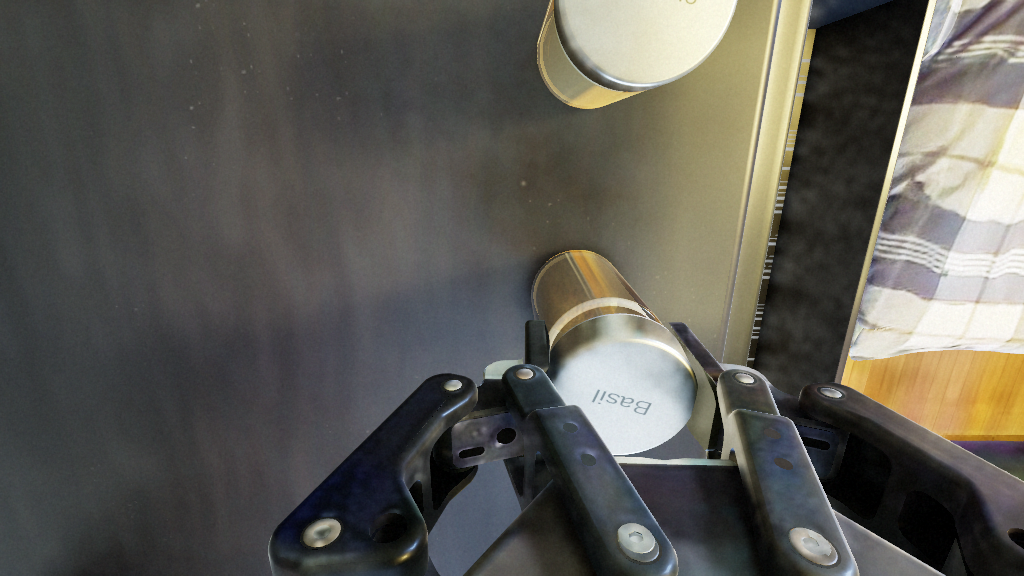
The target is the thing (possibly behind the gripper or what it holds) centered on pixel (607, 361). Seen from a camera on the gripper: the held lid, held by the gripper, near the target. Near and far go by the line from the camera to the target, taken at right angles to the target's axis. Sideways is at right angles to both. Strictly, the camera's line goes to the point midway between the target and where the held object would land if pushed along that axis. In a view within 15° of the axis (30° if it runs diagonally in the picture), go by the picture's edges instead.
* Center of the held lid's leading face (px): (613, 372)
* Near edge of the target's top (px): (582, 307)
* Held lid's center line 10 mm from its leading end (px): (619, 393)
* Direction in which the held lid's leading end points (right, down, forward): [0.03, -0.46, 0.89]
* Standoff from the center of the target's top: 8.8 mm
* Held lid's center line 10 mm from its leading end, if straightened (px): (621, 388)
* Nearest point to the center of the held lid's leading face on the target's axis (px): (613, 373)
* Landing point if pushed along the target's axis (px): (608, 360)
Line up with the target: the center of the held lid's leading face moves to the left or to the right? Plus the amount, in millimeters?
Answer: Left, 0.3 mm
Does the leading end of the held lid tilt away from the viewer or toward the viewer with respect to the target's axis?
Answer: Toward
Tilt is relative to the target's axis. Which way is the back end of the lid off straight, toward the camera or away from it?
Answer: Away from the camera, by 8.0°.
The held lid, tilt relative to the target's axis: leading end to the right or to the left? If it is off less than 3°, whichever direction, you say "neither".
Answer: Right
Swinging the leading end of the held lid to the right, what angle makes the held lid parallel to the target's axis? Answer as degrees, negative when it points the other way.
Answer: -6.4
